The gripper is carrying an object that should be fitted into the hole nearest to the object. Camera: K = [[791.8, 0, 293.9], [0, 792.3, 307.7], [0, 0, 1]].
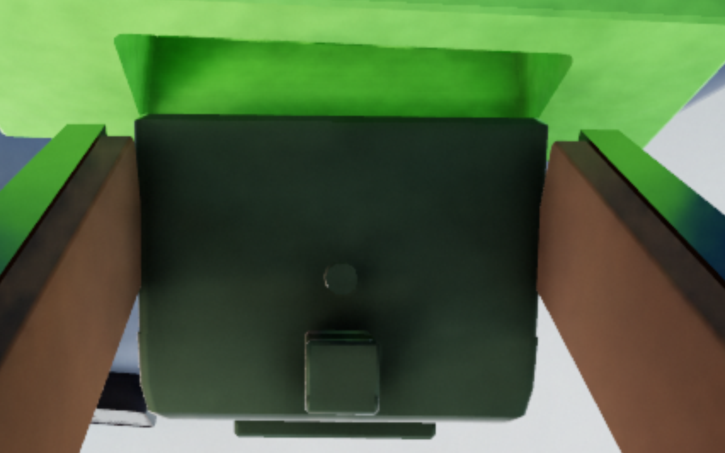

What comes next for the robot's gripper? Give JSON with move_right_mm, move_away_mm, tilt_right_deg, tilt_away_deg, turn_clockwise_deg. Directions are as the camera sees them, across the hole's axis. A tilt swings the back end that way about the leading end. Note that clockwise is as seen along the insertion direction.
{"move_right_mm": -0.1, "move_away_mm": -0.2, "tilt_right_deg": -1, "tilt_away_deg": -20, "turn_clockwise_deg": 0}
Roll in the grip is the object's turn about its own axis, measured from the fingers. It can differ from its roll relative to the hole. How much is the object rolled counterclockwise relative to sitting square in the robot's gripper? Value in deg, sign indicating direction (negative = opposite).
0
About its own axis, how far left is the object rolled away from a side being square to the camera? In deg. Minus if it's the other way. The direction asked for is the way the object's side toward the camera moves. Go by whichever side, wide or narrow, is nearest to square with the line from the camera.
-3
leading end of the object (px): (338, 124)
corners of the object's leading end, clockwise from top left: (131, 112), (552, 117), (515, 135), (155, 130)
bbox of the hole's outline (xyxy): [110, 32, 578, 138]
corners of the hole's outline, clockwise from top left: (110, 32), (578, 54), (525, 138), (141, 120)
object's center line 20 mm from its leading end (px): (335, 307)
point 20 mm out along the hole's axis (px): (332, 262)
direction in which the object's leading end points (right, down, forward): [0.01, -1.00, -0.09]
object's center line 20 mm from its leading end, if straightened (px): (332, 300)
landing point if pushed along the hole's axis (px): (339, 92)
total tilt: 20°
